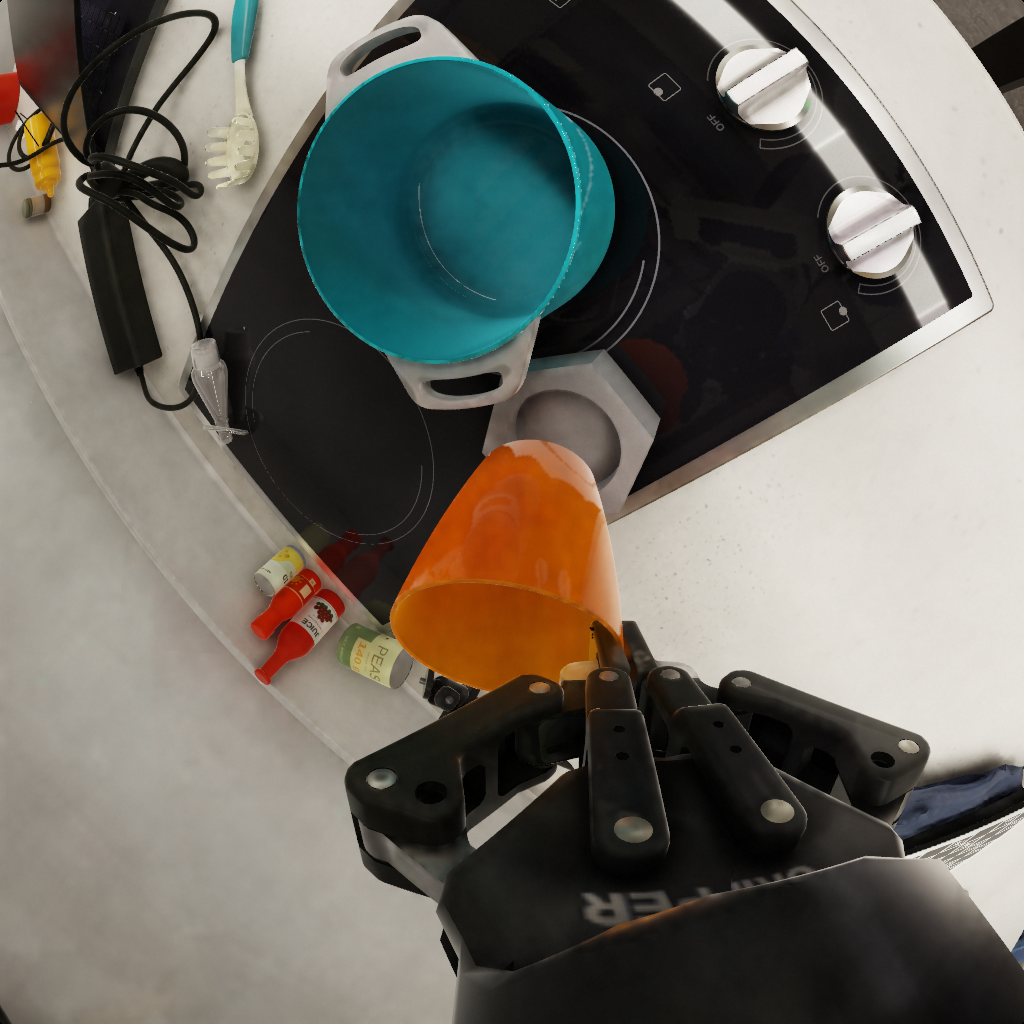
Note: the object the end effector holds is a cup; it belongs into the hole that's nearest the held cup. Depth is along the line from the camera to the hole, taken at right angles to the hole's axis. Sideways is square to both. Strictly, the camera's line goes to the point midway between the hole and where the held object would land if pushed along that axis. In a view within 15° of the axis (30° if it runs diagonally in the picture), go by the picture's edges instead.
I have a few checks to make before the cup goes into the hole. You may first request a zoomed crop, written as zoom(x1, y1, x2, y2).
zoom(280, 350, 680, 750)
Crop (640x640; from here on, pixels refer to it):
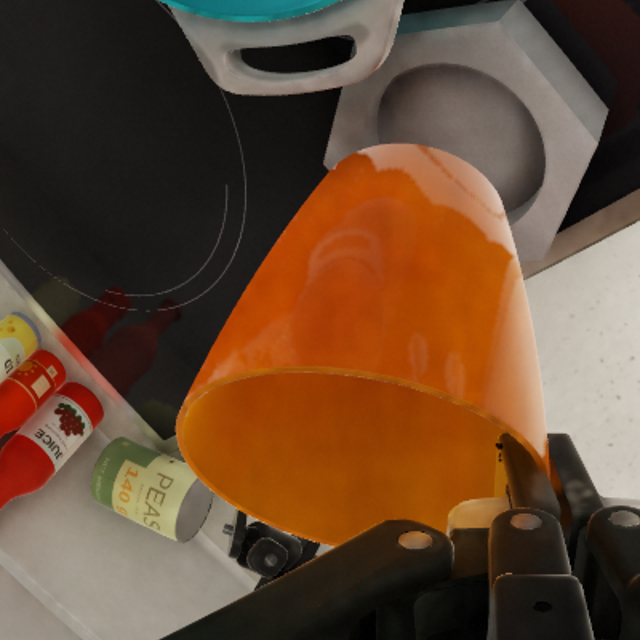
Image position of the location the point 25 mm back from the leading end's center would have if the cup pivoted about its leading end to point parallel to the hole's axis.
x=376, y=265
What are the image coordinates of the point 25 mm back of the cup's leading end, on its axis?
x=396, y=285
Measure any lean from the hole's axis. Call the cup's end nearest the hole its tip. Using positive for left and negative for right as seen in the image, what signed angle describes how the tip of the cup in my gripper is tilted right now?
16°
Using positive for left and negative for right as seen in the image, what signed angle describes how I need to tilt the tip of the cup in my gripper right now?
-16°
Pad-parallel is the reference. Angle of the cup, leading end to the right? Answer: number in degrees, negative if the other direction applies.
+8
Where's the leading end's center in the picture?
x=410, y=216
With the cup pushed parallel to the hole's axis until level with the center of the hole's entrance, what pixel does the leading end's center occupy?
x=447, y=164
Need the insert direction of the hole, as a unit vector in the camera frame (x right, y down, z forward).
[0.37, -0.52, 0.77]
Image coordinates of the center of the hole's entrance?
x=451, y=154
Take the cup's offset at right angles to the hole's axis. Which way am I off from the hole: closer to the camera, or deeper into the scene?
Deeper into the scene.
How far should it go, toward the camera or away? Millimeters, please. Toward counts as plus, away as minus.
+3.8 mm
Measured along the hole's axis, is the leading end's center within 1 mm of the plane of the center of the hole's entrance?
no
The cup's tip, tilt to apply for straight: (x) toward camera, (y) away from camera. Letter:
y
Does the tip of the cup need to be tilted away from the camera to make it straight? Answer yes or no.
yes
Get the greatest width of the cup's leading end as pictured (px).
190
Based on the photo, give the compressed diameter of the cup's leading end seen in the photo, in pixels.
137
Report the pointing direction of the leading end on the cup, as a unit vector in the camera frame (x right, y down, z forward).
[0.17, -0.72, 0.67]
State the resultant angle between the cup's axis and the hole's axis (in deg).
17
